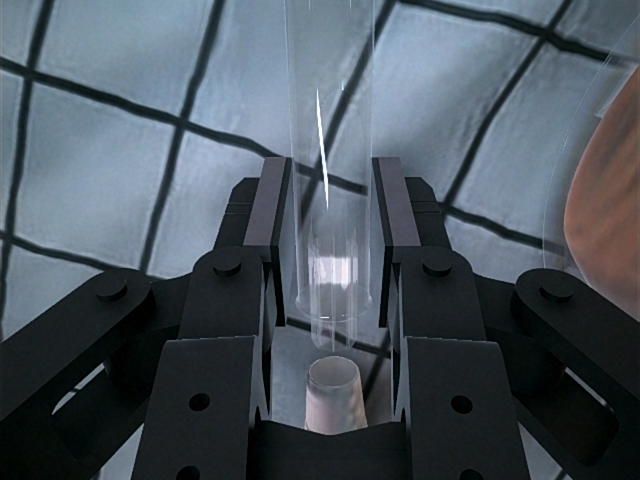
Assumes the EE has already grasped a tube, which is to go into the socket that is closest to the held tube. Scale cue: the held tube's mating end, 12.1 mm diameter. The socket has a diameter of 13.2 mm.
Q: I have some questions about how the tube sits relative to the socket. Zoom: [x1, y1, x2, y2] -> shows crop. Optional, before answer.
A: [220, 210, 460, 450]
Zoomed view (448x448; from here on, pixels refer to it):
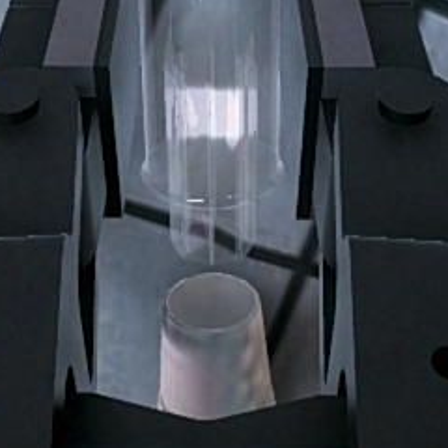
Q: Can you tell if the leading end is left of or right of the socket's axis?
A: right
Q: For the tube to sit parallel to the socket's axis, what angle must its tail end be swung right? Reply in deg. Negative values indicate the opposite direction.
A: -1
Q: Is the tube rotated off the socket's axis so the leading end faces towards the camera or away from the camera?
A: away
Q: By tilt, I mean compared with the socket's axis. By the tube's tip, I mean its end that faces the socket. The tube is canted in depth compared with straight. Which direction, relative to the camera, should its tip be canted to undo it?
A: Toward the camera
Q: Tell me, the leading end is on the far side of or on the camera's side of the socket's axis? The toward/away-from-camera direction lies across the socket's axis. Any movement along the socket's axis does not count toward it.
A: far side
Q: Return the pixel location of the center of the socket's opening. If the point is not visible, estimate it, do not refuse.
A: (211, 300)
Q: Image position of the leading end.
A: (213, 239)
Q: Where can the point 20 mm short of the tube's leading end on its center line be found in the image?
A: (211, 124)
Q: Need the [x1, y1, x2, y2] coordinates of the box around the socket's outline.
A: [168, 274, 255, 329]
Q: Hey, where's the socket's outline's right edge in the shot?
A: (255, 298)
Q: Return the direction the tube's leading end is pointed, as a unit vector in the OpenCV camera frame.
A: [0.02, 0.91, 0.42]
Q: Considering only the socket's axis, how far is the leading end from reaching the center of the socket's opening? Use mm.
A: 8.5 mm
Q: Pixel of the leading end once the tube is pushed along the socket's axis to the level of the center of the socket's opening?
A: (215, 286)
